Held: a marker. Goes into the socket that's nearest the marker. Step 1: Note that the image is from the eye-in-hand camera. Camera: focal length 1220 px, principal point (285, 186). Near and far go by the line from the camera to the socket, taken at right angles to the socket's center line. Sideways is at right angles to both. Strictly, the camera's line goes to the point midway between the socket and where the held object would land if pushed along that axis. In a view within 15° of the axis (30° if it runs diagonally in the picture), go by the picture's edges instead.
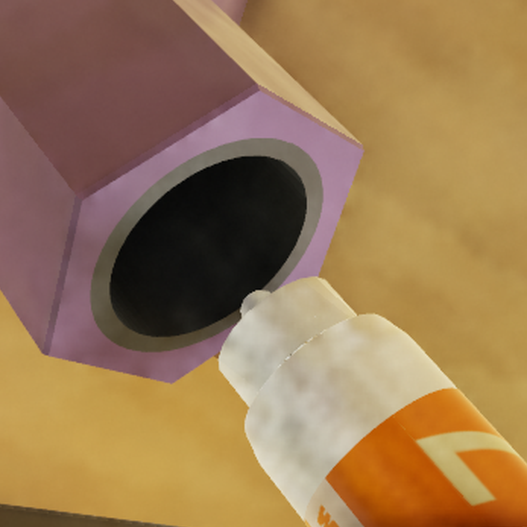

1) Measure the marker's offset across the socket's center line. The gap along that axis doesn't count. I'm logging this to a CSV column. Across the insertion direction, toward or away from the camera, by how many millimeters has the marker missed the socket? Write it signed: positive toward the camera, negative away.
-5
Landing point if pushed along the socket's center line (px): (229, 273)
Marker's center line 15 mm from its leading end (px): (350, 416)
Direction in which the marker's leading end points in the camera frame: [-0.59, -0.65, 0.48]
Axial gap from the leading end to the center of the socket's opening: 3 mm
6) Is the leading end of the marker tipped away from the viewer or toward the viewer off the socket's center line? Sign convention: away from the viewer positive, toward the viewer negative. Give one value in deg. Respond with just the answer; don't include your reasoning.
-7
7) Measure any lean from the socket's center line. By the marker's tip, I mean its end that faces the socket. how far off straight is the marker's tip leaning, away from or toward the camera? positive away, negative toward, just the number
-7°
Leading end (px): (249, 296)
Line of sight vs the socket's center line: 54°
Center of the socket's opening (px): (212, 249)
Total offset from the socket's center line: 5 mm
